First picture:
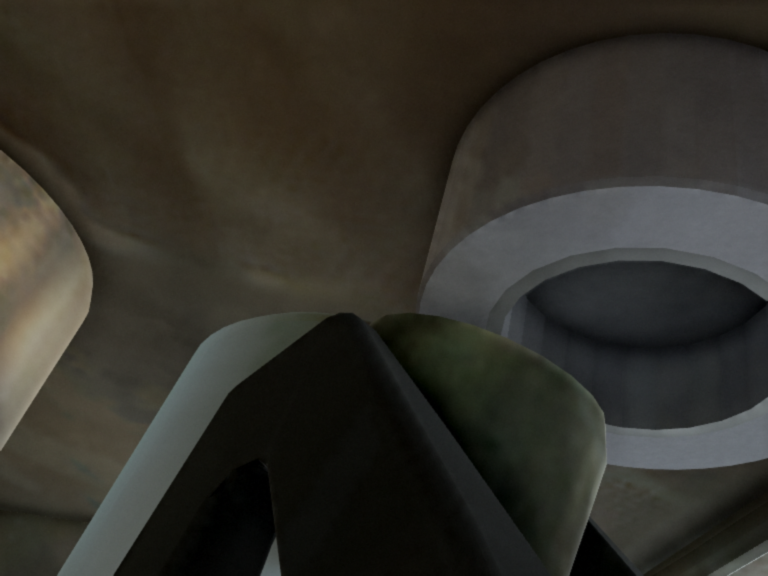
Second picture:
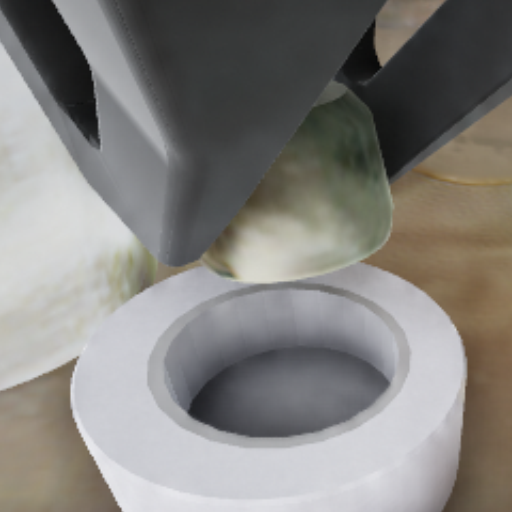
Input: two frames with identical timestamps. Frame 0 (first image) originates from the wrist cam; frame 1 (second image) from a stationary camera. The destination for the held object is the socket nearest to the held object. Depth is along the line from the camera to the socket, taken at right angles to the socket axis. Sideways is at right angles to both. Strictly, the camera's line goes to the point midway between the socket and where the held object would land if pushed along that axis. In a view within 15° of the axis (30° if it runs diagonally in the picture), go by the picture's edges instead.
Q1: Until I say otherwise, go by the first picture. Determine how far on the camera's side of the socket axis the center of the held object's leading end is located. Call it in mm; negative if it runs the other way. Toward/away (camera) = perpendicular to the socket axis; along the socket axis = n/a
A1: 2.0

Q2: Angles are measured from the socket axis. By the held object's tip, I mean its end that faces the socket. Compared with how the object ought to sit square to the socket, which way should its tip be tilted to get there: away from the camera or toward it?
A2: Away from the camera

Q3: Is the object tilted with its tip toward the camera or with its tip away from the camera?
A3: It's tilted 11° with its tip toward the camera.

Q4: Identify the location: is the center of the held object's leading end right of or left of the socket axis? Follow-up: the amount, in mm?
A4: left, 13.4 mm

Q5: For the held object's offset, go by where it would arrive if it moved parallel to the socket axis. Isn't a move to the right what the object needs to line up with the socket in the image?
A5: Yes

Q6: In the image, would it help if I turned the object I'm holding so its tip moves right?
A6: No

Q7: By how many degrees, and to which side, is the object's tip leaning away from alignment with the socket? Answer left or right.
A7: 13 degrees, right

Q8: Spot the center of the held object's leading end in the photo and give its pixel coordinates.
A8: x=480, y=383

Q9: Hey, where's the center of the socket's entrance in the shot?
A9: x=639, y=354

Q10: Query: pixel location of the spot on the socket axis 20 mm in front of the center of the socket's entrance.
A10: x=631, y=567

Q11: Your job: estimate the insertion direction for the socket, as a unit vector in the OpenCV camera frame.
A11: [0.22, -0.75, 0.62]

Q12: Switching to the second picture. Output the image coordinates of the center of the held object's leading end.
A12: x=300, y=242

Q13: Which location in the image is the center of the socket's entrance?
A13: x=287, y=355

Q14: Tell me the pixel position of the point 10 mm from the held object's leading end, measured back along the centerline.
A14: x=274, y=162

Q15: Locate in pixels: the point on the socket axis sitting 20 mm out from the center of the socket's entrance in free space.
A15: x=261, y=208

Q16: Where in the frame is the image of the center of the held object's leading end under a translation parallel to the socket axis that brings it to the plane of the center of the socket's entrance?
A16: x=306, y=284

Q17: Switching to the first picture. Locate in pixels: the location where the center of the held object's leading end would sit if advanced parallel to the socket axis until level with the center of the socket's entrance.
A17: x=491, y=324
